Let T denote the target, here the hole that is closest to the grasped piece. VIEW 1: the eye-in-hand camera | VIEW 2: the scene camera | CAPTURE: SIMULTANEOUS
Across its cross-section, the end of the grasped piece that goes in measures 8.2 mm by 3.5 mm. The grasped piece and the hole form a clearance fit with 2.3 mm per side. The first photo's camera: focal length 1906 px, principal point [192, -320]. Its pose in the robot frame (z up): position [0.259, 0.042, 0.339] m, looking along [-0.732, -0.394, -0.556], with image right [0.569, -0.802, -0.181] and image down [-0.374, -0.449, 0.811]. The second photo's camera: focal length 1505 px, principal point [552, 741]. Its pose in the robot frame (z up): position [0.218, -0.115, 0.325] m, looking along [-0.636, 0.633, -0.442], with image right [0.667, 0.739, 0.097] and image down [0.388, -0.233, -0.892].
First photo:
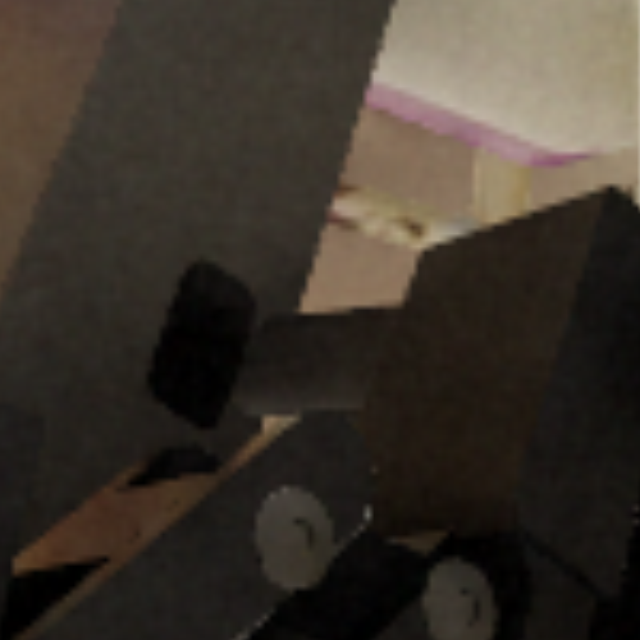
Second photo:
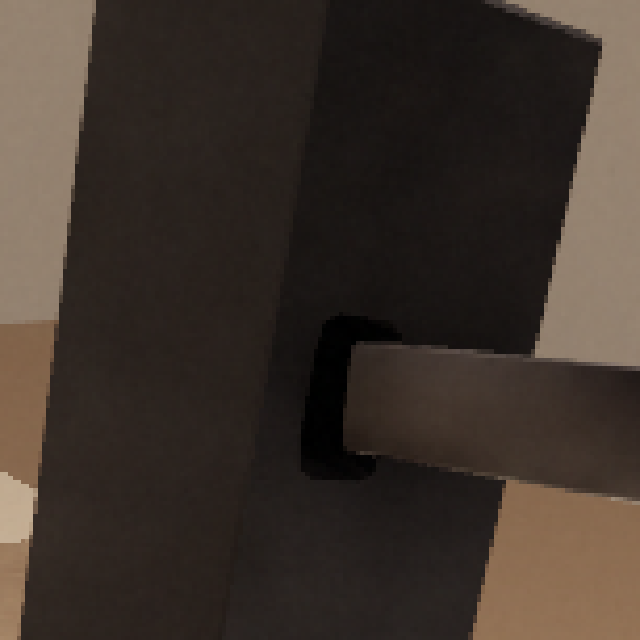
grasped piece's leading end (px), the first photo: [258, 365]
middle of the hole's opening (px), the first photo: [203, 342]
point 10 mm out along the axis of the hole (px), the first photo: [275, 327]
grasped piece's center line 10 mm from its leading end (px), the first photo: [319, 364]
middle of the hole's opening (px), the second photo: [350, 400]
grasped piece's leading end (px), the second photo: [359, 397]
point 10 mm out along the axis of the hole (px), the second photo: [428, 433]
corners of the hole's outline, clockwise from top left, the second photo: [322, 310], [407, 323], [376, 483], [292, 477]
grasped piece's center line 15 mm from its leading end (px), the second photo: [505, 417]
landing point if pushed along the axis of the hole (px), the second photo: [323, 382]
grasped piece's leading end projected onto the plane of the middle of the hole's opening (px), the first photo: [225, 371]

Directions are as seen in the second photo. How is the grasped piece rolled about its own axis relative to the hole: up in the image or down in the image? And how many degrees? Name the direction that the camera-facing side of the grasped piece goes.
1.6° up

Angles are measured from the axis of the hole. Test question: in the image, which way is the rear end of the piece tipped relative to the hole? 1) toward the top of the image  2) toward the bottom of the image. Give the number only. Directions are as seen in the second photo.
1

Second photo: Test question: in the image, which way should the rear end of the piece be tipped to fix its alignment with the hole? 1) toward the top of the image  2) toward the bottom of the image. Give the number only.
2

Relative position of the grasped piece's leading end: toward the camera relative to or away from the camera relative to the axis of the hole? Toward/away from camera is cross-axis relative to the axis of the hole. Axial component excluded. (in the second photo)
toward

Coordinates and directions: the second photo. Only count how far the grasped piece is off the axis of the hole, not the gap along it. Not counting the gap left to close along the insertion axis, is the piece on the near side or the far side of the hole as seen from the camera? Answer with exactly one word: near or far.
near

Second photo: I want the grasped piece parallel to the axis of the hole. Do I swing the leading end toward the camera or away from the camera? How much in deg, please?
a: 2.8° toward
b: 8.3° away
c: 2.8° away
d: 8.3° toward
c

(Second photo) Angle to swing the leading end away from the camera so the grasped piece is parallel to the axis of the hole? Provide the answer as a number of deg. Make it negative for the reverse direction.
+2.8

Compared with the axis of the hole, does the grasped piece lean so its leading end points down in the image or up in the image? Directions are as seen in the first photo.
up
